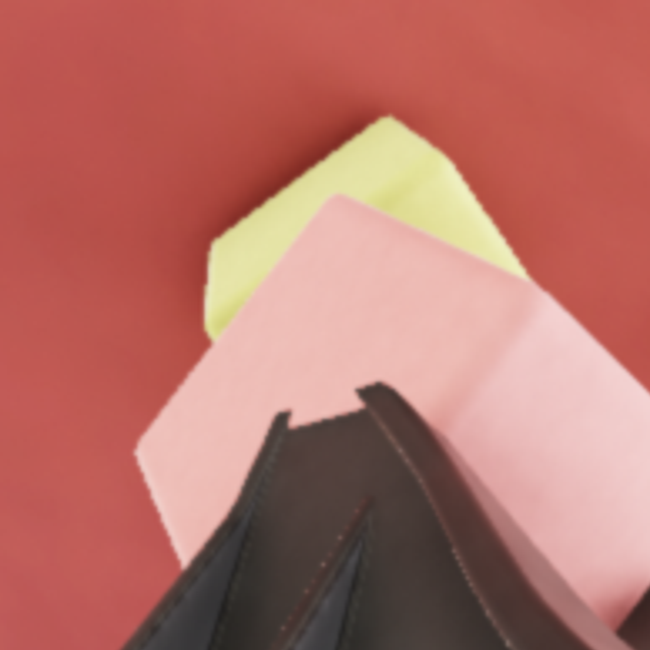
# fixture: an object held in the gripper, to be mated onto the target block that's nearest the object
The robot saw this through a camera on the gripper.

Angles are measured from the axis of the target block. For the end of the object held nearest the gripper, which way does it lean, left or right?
right

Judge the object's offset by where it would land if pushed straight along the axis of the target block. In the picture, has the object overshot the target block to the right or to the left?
It has overshot to the left.

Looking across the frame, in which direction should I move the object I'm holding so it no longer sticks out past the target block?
To the right.

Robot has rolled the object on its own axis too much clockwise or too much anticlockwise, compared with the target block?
anticlockwise
